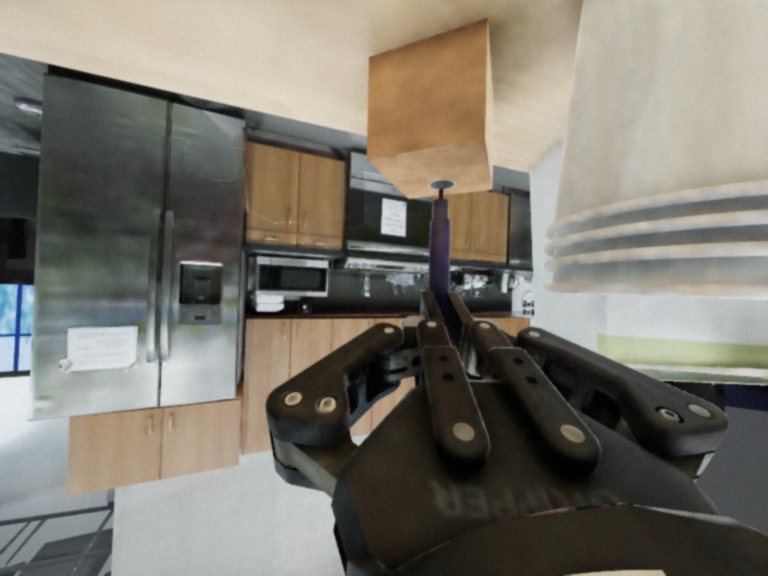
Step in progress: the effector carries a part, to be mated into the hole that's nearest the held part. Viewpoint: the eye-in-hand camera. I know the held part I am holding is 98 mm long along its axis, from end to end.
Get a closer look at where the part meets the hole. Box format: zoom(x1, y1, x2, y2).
zoom(370, 150, 490, 270)
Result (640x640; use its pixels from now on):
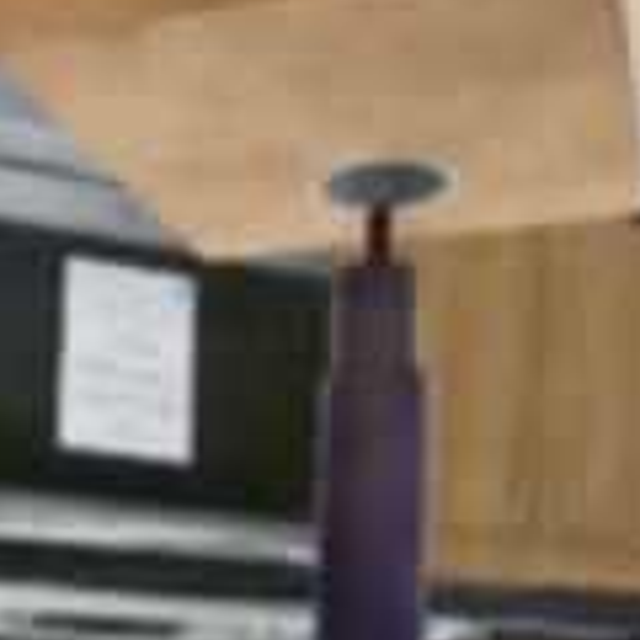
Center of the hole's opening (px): (384, 186)
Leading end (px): (379, 204)
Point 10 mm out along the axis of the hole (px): (382, 276)
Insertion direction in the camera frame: [0.02, -1.00, 0.00]
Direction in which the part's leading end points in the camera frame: [0.03, -1.00, 0.02]
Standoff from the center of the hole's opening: 3.1 mm
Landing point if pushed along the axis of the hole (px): (379, 175)
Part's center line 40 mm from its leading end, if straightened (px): (371, 573)
